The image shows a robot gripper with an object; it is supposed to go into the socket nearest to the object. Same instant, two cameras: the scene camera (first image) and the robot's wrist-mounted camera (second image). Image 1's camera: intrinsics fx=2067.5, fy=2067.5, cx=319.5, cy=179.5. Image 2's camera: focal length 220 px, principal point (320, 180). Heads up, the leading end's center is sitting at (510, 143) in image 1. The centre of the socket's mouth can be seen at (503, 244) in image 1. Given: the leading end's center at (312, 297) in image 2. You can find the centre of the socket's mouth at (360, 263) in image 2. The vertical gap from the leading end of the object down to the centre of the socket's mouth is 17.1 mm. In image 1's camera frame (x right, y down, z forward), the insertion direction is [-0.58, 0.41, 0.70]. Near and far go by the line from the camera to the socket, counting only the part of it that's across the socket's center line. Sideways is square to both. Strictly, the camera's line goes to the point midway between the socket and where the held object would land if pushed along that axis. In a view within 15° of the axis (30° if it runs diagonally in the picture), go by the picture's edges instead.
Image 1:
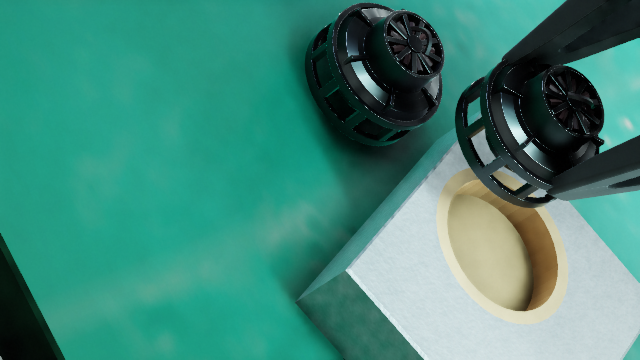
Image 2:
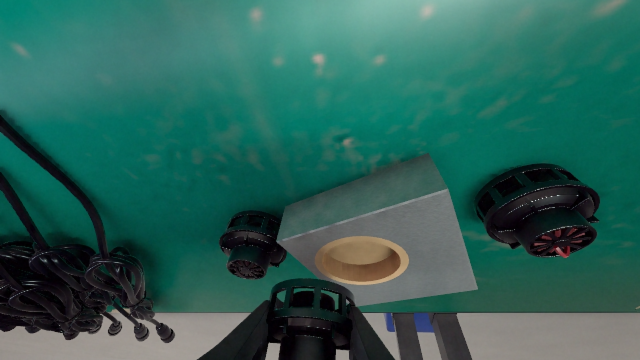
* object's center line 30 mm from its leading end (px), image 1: (583, 94)
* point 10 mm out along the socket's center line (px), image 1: (527, 230)
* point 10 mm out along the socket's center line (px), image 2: (361, 283)
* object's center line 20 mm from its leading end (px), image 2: (307, 351)
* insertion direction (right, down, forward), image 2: [0.07, -0.65, 0.76]
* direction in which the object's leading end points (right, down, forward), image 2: [0.07, -0.66, 0.75]
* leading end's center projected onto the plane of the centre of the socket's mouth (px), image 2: (315, 262)
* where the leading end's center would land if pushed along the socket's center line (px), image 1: (470, 169)

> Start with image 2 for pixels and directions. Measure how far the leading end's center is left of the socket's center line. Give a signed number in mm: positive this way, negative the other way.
+22.8

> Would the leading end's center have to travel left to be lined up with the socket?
no
